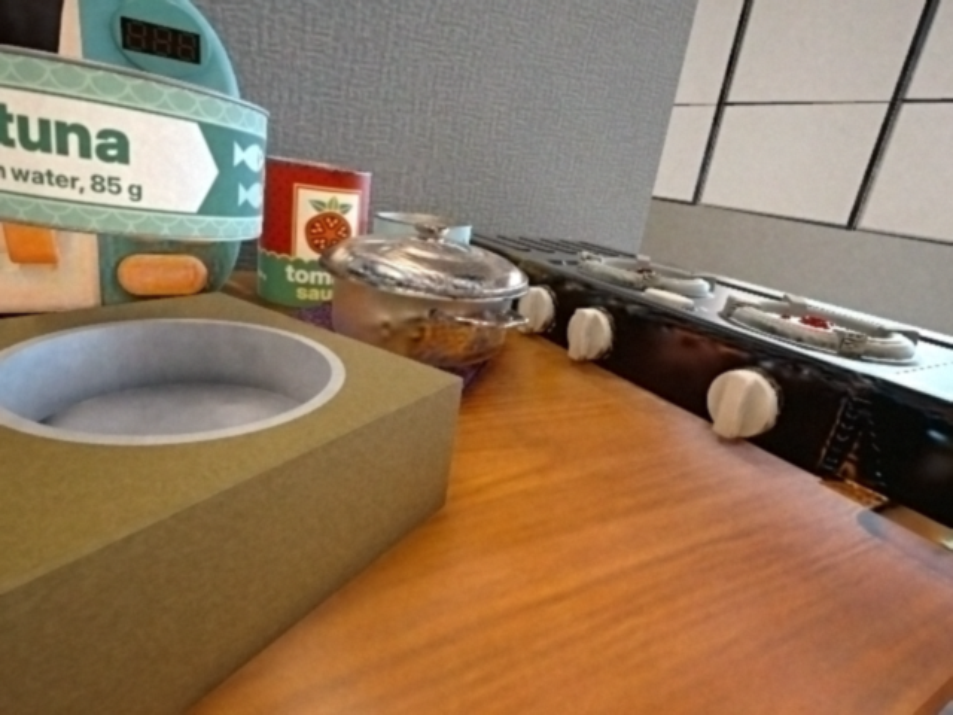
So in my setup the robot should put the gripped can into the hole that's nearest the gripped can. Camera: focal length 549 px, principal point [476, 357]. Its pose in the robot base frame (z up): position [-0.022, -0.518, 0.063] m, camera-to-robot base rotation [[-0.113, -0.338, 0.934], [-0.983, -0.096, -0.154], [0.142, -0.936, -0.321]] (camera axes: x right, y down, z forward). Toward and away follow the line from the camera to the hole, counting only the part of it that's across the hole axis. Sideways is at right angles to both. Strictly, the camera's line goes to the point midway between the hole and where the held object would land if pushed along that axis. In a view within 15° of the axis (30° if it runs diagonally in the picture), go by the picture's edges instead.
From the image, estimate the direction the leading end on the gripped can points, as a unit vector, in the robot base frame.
[-0.07, 0.01, -1.00]
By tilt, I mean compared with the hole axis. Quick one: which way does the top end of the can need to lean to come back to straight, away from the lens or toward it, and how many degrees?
Toward the lens, 3°
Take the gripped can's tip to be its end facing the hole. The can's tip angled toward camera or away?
toward
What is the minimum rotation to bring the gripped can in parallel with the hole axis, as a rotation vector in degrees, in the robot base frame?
[0, -4, 0]
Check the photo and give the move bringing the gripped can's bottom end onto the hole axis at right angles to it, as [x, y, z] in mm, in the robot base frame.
[-22.7, -20.8, 0.0]
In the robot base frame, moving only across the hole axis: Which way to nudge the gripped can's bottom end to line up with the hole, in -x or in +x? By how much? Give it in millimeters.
-x, 22.7 mm
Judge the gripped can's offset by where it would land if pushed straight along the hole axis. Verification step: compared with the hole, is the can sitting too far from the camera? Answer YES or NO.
YES
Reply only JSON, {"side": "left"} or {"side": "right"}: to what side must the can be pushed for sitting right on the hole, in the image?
{"side": "right"}
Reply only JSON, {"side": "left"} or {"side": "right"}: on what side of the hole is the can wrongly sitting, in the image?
{"side": "left"}
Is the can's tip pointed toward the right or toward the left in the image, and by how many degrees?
Toward the left, 2°
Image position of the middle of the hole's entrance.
[181, 365]
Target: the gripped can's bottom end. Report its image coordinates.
[124, 222]
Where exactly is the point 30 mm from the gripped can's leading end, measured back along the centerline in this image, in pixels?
[121, 93]
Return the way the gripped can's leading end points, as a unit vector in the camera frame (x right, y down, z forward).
[-0.14, 0.96, 0.26]
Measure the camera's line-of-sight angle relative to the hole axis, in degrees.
69°
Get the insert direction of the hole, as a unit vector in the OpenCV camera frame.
[-0.14, 0.94, 0.32]
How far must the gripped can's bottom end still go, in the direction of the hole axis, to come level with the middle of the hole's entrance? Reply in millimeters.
27.8 mm
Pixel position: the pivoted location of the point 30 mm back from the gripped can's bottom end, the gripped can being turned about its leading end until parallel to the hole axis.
[116, 91]
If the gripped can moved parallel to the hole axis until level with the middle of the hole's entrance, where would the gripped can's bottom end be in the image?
[131, 328]
